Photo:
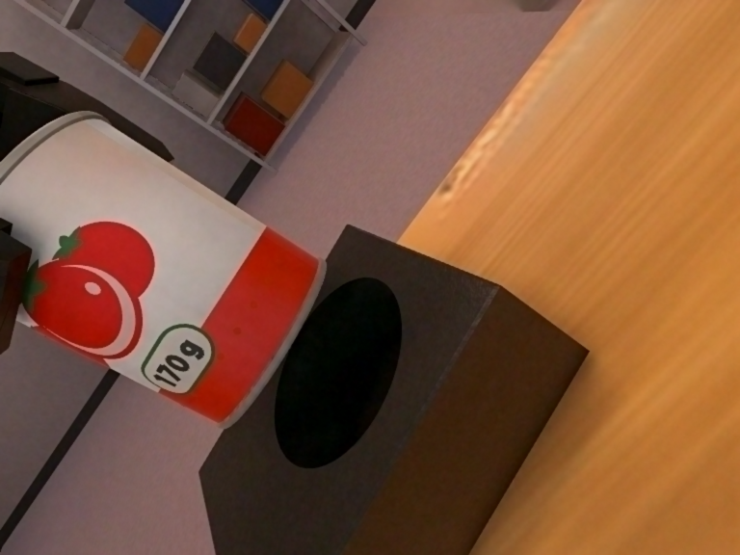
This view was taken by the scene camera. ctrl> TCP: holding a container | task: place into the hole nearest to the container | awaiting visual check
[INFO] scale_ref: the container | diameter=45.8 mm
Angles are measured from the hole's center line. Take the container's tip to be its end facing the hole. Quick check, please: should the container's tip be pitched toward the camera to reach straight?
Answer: No
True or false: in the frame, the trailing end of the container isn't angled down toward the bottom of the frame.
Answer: True
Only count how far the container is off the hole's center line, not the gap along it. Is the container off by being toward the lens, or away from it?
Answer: Away from the lens, 7.2 mm.
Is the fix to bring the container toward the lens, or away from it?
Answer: Toward the lens, 7.2 mm.
